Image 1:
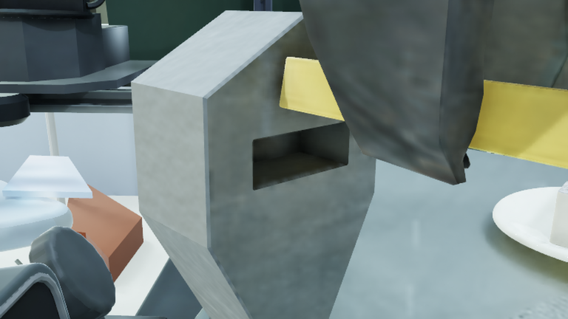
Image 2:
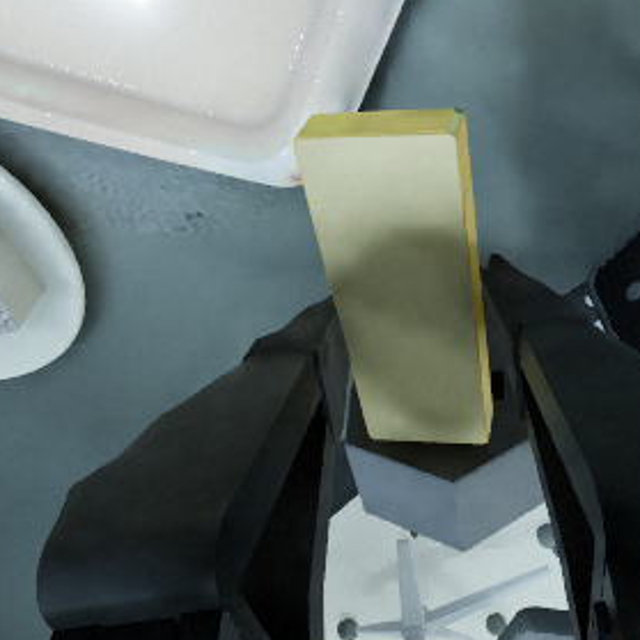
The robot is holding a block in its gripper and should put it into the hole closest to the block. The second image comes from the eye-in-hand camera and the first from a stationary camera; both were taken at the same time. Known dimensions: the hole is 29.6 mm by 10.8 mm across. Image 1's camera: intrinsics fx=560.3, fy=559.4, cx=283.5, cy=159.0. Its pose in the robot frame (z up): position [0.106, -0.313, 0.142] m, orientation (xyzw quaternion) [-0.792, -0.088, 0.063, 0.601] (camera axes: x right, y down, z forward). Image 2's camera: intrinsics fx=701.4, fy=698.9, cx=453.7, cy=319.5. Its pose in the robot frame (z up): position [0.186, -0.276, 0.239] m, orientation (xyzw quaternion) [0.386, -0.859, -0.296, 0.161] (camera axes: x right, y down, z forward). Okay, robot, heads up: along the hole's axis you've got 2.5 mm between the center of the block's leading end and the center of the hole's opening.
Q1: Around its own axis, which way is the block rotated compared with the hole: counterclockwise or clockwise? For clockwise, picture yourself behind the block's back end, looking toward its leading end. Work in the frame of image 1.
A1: Clockwise
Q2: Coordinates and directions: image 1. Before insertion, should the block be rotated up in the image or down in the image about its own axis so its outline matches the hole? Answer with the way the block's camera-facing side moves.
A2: Down
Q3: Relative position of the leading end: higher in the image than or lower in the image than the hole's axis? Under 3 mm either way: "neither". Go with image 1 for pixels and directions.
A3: Higher
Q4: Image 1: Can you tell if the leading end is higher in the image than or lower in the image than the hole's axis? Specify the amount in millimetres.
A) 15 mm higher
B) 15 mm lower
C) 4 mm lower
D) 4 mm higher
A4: A
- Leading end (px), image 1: (328, 88)
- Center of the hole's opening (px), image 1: (304, 153)
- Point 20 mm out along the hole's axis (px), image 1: (376, 173)
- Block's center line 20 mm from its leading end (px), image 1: (405, 101)
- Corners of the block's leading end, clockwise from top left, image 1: (283, 55), (372, 72), (365, 115), (275, 106)
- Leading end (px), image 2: (431, 426)
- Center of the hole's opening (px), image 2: (448, 390)
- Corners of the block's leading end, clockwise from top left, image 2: (378, 409), (493, 413), (489, 445), (369, 439)
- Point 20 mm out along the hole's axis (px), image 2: (439, 331)
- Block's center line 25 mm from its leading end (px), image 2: (418, 349)
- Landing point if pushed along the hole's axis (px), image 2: (433, 433)
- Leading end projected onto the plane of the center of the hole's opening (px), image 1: (319, 87)
